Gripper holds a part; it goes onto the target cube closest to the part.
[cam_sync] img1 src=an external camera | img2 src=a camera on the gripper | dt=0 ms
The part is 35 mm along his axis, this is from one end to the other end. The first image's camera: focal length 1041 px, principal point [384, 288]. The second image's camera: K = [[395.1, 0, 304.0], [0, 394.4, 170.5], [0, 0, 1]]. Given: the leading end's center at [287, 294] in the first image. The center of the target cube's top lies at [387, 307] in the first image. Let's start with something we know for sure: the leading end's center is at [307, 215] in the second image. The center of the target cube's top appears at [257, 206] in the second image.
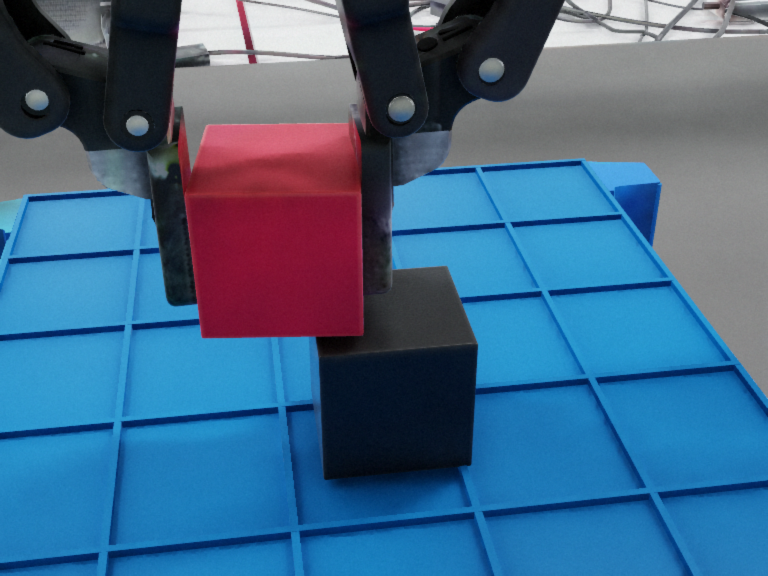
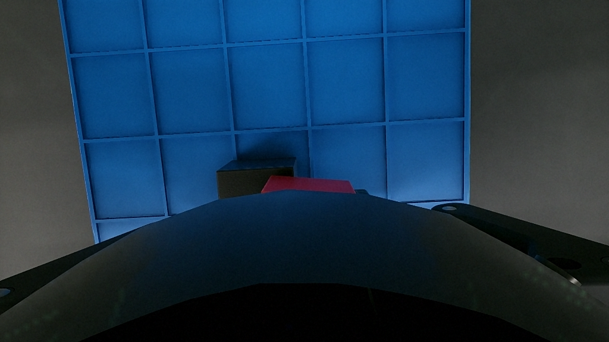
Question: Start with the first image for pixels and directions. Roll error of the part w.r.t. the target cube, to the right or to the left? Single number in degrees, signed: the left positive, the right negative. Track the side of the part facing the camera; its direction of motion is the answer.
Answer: 7

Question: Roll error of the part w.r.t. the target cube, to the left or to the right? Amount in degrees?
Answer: 7 deg left

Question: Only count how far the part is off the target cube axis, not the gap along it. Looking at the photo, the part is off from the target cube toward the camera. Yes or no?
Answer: No

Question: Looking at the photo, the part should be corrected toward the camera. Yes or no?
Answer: Yes

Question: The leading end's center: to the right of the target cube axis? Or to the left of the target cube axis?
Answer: Left

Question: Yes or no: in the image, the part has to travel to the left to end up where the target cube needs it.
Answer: No
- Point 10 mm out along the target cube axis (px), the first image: [387, 270]
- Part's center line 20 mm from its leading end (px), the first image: [282, 217]
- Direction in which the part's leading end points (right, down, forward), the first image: [0.00, 0.85, 0.53]
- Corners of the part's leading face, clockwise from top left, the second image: [270, 175], [349, 180], [343, 255], [266, 250]
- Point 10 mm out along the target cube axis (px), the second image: [254, 212]
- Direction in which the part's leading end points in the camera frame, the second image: [0.02, -0.15, 0.99]
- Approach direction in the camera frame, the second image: [0.02, -0.17, 0.99]
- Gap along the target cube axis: 2.6 mm
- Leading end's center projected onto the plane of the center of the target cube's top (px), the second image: [307, 214]
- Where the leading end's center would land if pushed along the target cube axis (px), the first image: [287, 304]

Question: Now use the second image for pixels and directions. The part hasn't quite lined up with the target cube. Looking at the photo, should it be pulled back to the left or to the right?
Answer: It should be pulled back to the left.
